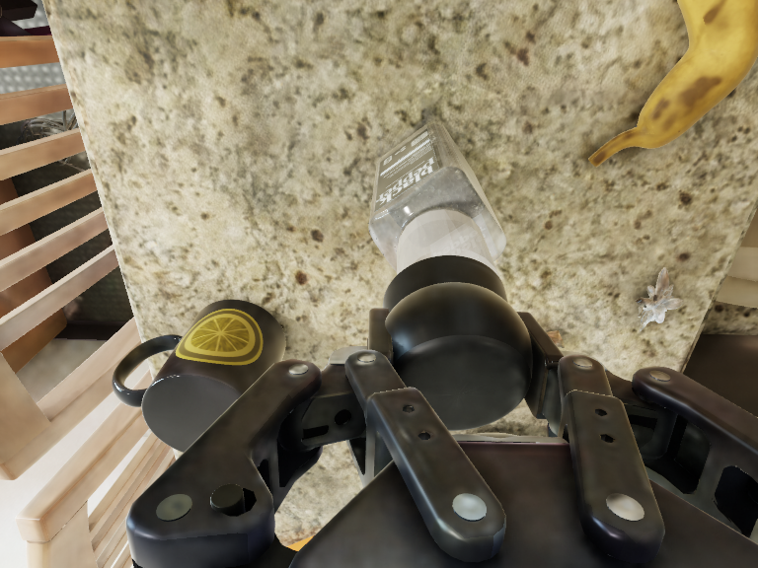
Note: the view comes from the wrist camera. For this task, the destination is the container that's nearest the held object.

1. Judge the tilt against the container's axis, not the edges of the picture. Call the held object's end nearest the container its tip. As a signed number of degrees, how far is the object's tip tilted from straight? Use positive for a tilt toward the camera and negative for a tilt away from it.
+9°
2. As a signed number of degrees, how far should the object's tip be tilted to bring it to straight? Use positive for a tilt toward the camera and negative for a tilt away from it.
-9°
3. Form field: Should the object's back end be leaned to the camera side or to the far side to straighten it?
The back end should be leaned 9° to the camera side.
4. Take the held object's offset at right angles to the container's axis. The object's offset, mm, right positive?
-2.8 mm
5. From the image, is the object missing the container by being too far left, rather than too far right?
Yes
